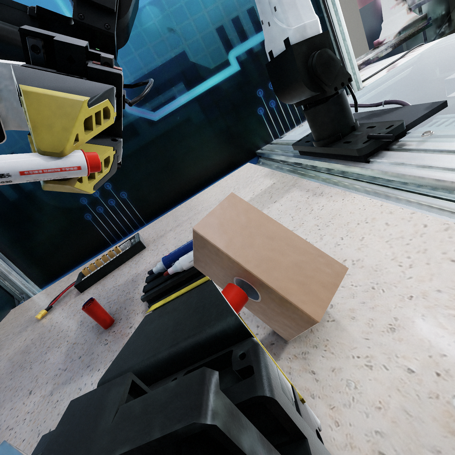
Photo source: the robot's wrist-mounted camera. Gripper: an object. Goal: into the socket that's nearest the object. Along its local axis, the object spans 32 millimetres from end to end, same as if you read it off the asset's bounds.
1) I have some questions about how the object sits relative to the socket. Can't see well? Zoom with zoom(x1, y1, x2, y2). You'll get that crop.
zoom(200, 230, 300, 330)
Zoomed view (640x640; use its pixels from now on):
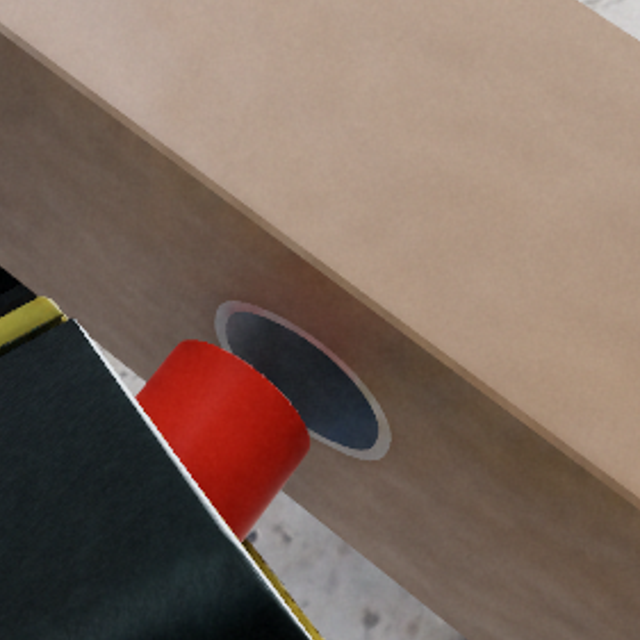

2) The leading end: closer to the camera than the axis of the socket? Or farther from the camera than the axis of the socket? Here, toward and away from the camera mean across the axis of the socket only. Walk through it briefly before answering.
Leading end at (242, 397), socket at (300, 381)
Gap along the axis ≈ 6.1 mm
Pushed straight in, it lands at (280, 350)
Its miss has a component of 11.2 px closer to the camera
Scale that way ≈ 4.0 px/mm
Offset = 11.2 / 4.0 = 2.8 mm
=> closer

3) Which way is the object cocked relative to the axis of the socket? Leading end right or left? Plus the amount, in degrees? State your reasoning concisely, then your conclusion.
Leading end at (242, 397)
10 mm back along its center line: (178, 480)
If it were straight, that would be at (176, 479)
The difference has a component of 1.6 px right
At about 11.28 px/mm, that's 1.6 / 11.28 = 0.1 mm
Its tail end leans asin(0.1 / 10) = 1° that way, so its leading end points left
=> 1 deg left

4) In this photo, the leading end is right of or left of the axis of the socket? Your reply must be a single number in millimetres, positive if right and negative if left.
-3.3
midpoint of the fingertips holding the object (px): (134, 470)
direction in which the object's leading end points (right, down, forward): [0.60, -0.62, 0.50]
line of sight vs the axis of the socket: 68 deg
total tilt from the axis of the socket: 1 deg
